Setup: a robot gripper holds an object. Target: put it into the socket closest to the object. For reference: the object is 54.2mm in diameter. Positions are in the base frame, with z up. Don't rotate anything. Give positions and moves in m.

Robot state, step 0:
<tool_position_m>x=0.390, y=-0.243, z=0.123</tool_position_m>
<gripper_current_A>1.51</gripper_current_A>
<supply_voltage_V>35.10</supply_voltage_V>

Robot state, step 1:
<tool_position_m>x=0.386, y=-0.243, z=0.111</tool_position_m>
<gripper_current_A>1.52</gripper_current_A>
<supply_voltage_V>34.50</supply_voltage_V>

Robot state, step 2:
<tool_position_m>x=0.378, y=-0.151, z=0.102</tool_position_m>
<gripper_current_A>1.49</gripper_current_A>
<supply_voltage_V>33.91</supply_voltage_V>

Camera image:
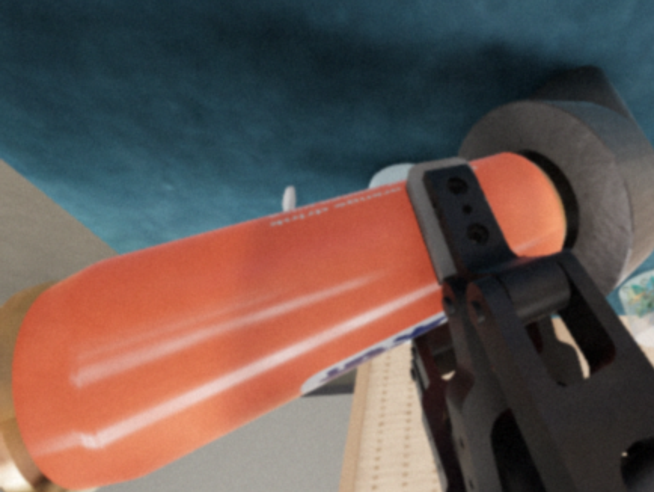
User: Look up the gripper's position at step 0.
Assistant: x=0.390, y=-0.243, z=0.123
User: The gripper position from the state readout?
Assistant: x=0.378, y=-0.151, z=0.102
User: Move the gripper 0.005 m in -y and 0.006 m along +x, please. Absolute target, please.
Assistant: x=0.384, y=-0.156, z=0.102
